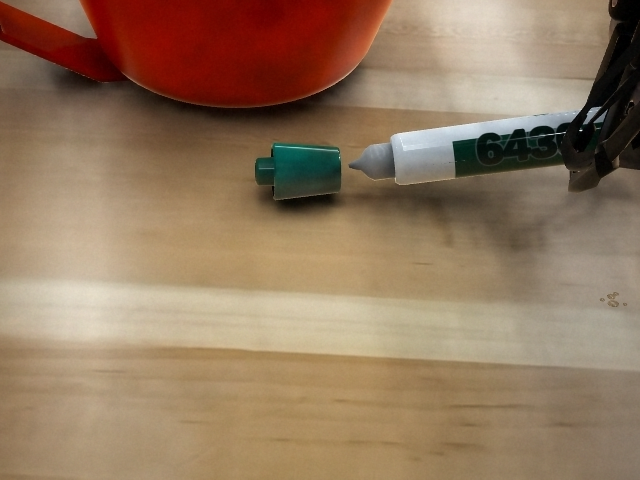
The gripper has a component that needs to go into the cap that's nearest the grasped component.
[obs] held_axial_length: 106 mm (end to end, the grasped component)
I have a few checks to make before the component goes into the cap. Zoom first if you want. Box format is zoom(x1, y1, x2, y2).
zoom(290, 90, 500, 300)
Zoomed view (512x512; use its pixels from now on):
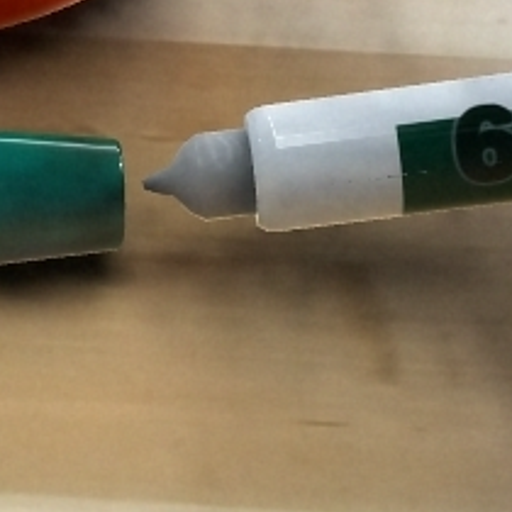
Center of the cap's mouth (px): (119, 194)
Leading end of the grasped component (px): (143, 185)
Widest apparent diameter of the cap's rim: 101 px
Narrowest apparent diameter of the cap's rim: 11 px
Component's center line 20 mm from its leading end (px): (287, 166)
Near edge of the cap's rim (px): (124, 194)
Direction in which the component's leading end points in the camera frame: [-0.99, 0.13, 0.01]
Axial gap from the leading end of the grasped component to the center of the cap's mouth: 3.2 mm
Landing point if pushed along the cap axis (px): (119, 185)
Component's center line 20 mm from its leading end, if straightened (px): (287, 181)

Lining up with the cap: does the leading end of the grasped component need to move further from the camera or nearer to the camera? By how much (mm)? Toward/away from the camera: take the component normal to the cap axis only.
Hard to tell from this view: somewhere between 1.0 mm nearer and 12.0 mm further. I'd look again from closer, or from another side.

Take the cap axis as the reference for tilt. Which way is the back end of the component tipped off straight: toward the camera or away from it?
The back end is tipped toward the camera.

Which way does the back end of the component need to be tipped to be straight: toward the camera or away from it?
The back end needs to be tipped away from the camera.
